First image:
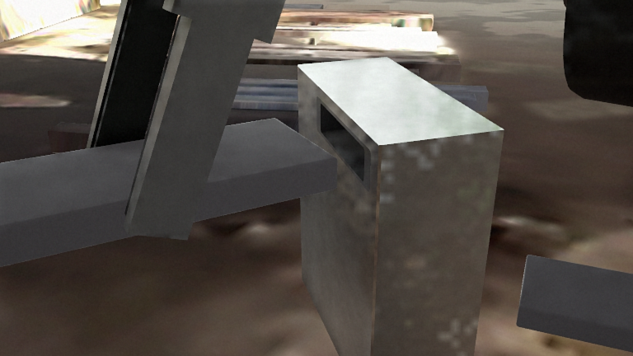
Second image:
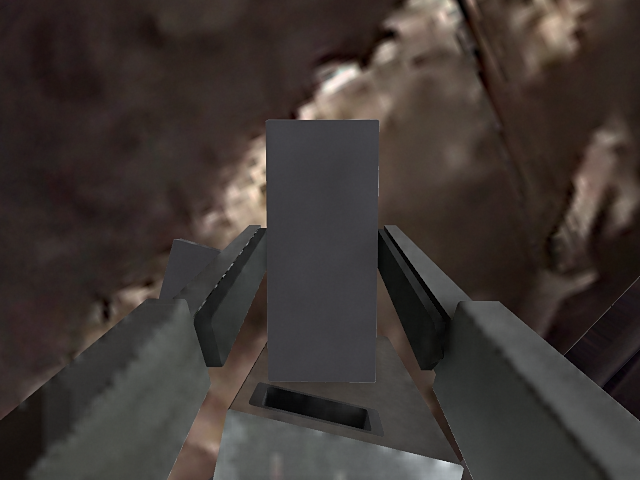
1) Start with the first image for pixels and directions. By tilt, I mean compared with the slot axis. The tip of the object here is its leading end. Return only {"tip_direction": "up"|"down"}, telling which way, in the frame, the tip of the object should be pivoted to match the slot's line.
{"tip_direction": "down"}
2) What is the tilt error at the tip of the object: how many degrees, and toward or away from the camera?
11° away from the camera
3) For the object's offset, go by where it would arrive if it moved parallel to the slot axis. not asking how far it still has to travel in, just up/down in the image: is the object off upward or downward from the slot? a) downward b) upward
a
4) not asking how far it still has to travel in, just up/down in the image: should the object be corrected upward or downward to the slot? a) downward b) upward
b
